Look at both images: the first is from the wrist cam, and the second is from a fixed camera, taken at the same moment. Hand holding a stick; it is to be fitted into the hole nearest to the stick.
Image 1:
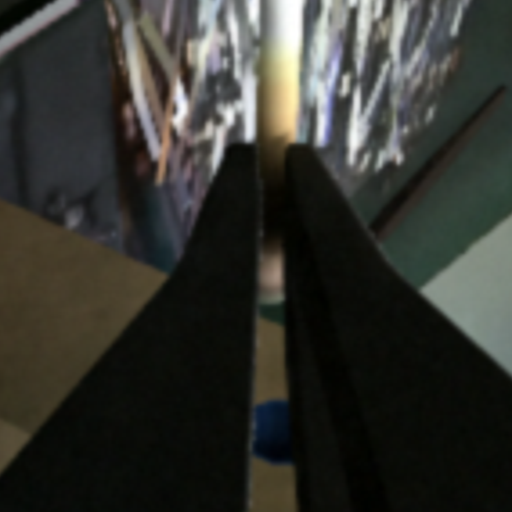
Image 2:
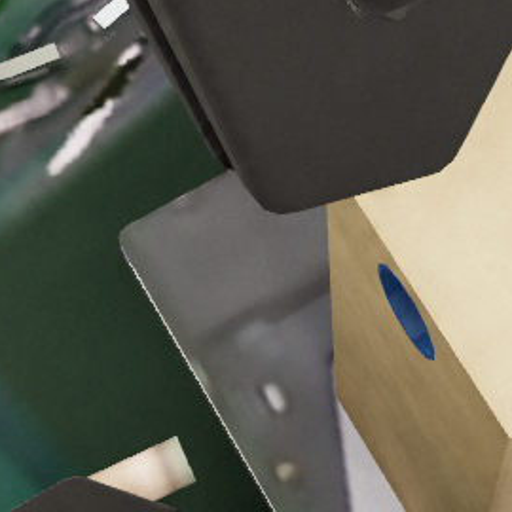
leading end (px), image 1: [268, 291]
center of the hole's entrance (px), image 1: [282, 431]
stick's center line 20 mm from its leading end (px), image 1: [274, 155]
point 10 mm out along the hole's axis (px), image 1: [284, 379]
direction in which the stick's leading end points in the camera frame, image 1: [-0.02, 0.86, 0.52]
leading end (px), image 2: [186, 458]
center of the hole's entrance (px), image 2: [405, 311]
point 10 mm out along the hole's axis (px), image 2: [320, 360]
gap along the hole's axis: 26 mm
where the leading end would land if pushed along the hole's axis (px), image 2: [412, 330]
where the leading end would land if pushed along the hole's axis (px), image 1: [263, 432]
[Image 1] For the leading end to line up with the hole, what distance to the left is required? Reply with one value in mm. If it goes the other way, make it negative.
-3
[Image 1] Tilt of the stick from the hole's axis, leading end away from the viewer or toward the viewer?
toward
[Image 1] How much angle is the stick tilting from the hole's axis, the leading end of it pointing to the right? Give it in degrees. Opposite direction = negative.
0
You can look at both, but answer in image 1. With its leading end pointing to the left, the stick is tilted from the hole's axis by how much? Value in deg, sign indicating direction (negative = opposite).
0
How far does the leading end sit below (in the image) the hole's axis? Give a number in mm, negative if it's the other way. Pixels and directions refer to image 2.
+2
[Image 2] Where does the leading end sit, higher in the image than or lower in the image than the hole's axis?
lower
